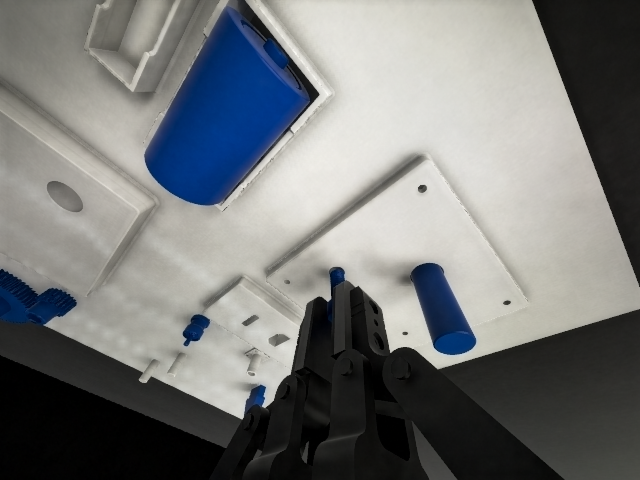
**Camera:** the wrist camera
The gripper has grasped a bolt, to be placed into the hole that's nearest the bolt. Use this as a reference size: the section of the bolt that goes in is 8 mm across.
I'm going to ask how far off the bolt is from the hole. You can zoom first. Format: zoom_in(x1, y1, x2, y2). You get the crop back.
zoom_in(290, 220, 390, 320)
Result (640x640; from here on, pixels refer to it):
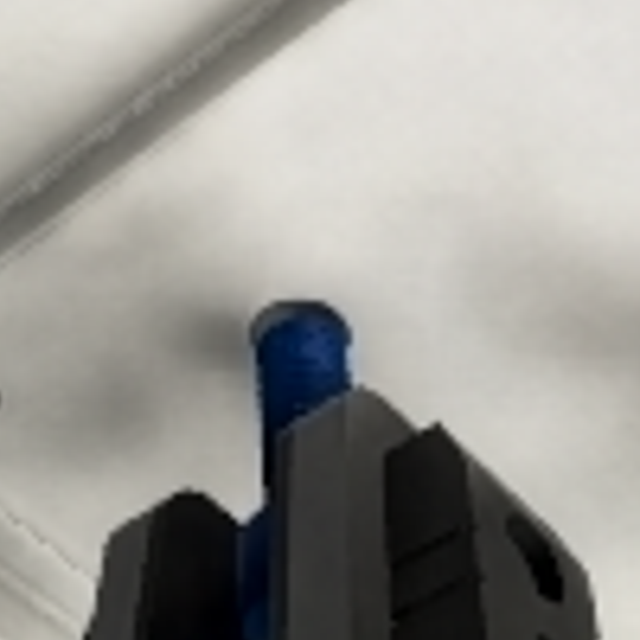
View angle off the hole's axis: 41.5 degrees
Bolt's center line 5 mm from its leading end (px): x=304, y=388
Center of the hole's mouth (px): x=299, y=337
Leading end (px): x=301, y=345
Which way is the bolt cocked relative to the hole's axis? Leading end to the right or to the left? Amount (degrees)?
6.5 degrees left
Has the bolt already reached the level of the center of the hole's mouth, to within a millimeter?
Yes
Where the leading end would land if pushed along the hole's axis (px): x=301, y=338
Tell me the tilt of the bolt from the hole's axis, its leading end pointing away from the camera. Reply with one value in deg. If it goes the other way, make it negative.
-5.9
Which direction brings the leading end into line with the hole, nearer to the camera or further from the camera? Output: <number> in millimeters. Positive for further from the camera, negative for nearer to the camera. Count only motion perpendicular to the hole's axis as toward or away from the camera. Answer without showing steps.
0
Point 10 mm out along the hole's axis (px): x=294, y=416
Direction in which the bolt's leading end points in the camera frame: [-0.01, -0.64, 0.77]
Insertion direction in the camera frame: [0.10, -0.55, 0.83]
